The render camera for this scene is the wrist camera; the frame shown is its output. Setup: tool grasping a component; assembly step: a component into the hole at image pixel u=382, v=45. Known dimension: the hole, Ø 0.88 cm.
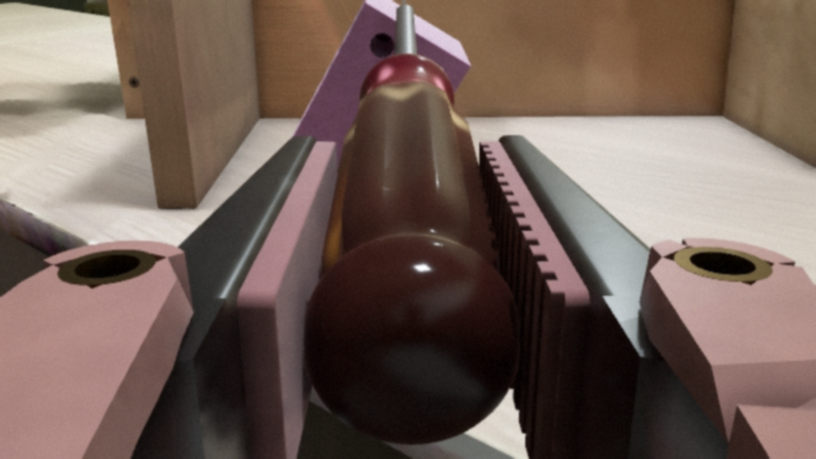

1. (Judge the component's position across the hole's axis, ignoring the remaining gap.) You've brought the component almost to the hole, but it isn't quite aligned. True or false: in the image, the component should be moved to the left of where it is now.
True
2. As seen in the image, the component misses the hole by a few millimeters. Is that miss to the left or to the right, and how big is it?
To the right, 8 mm
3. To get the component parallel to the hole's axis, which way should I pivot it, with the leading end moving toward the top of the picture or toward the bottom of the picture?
Down
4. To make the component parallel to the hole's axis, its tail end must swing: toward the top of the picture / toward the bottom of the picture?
Up
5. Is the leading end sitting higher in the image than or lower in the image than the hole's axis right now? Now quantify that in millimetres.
Higher, 15 mm
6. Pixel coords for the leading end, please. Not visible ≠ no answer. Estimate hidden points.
[404, 7]
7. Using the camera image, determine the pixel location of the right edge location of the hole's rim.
[394, 45]
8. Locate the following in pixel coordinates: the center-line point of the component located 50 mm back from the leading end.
[405, 41]
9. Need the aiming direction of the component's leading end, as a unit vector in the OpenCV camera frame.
[-0.01, -0.47, 0.88]
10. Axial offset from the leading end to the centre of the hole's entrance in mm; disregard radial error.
Unclear from nearly end-on: probably 0 to 25 mm. A look from the side would help.
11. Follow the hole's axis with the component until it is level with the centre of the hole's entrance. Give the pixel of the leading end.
[404, 2]
